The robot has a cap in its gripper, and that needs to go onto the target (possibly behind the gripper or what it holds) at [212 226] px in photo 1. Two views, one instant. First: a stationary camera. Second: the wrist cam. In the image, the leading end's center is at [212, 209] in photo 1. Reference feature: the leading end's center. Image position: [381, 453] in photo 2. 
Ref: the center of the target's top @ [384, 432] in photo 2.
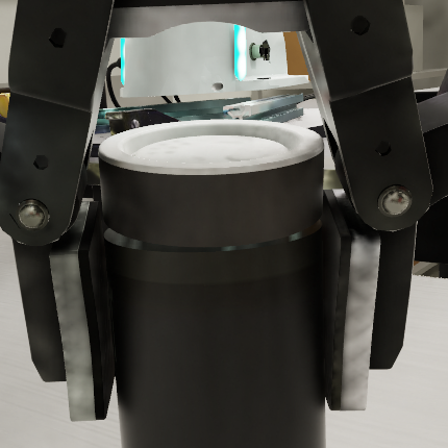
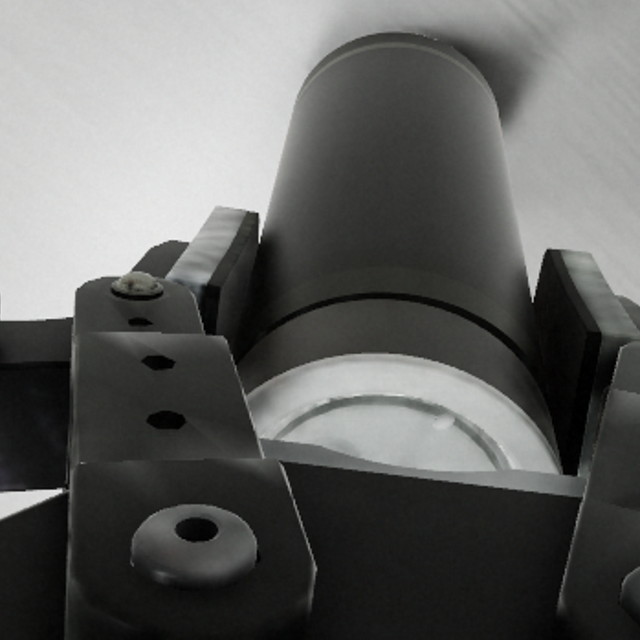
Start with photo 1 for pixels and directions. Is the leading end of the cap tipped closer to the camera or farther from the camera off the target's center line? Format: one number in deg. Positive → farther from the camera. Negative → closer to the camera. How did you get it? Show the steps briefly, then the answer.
If it were straight, the cap would be seen about 80° from end-on
It's seen about 73° from end-on
Its rear end leans 80 - 73 = 7° closer to the camera, so its leading end points farther from the camera
=> 7
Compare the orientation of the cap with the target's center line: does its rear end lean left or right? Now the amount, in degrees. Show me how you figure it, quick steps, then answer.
Leading end at [212, 209]
10 mm back along its center line: [210, 156]
If it were straight, that would be at [209, 155]
The difference has a component of 1.2 px right
At about 5.5 px/mm, that's 1.2 / 5.5 = 0.2 mm
Its rear end leans asin(0.2 / 10) = 1° that way, so its leading end points left
=> Right, 1 degree
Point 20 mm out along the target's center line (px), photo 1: [206, 117]
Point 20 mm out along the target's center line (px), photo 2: [380, 562]
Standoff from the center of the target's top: 3.0 mm
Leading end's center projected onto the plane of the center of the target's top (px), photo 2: [382, 436]
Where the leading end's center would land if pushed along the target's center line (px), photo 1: [213, 225]
